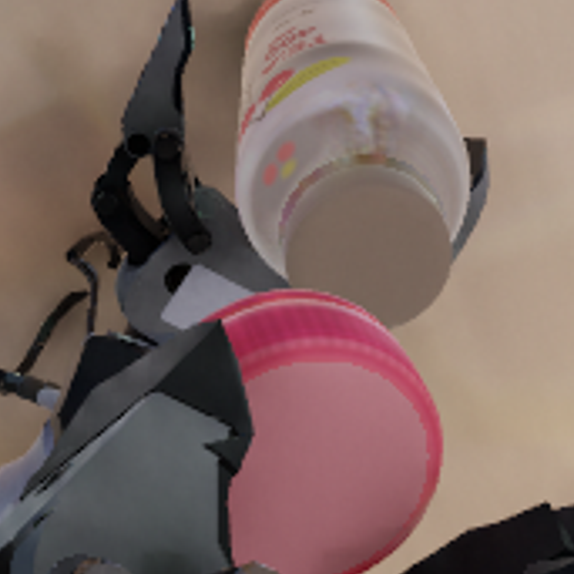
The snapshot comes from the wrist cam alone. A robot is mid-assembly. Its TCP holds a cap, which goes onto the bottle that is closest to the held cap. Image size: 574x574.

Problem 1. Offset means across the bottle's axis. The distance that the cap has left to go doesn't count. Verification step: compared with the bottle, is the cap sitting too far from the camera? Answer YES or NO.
NO

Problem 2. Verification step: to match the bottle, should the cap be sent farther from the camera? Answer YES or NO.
YES

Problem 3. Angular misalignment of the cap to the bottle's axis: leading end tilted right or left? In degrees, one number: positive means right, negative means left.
-12

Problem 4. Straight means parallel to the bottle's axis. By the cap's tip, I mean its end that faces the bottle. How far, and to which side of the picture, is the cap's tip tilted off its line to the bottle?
12° to the left

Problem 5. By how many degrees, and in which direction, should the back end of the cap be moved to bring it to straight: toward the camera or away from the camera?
9°, away from the camera

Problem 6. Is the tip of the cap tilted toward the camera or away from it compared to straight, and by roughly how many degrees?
Away from the camera, 9°
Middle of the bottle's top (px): (369, 263)
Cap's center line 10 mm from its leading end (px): (296, 449)
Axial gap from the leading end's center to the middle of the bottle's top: 67 mm
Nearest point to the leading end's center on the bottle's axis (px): (411, 463)
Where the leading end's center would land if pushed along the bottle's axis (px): (278, 225)
